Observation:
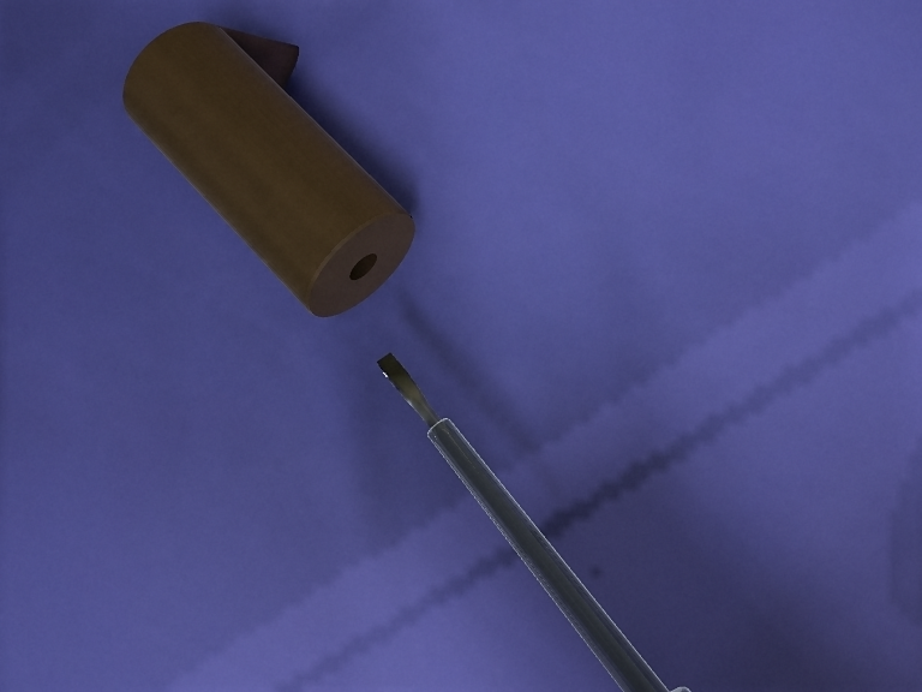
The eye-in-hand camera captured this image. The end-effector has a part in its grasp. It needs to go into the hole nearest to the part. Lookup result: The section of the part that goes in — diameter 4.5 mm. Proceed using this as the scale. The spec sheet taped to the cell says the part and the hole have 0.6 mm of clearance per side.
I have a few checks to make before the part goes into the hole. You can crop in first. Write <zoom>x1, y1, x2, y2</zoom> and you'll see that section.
<zoom>250, 160, 610, 520</zoom>
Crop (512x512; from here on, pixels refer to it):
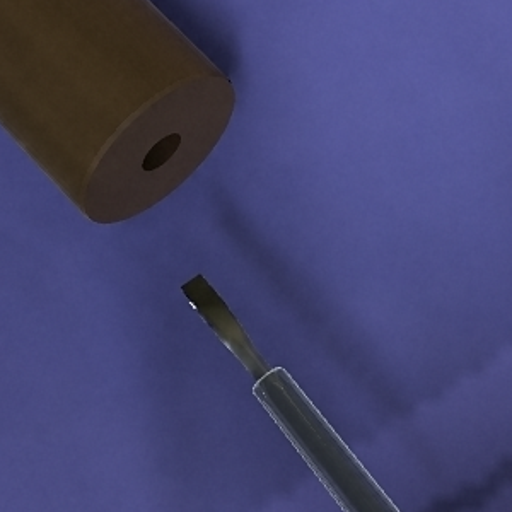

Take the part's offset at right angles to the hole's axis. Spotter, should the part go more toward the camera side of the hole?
Yes

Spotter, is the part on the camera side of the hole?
No

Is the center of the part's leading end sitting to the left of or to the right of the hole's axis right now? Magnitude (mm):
left, 7.8 mm

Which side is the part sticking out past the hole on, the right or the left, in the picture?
left

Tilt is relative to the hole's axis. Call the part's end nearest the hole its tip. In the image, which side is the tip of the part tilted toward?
Right

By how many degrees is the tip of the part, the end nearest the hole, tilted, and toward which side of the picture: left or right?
5° to the right

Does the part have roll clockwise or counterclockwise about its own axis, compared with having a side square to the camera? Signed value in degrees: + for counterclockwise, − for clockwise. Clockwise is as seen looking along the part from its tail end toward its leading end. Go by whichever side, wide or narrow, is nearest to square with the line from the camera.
-12

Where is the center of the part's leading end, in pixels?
(190, 280)

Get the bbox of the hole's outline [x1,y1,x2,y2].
[142, 133, 180, 170]

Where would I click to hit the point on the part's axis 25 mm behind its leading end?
(326, 453)

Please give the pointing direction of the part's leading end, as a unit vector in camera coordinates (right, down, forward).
[-0.61, -0.74, 0.27]

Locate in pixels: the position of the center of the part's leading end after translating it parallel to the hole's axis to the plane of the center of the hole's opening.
(119, 205)
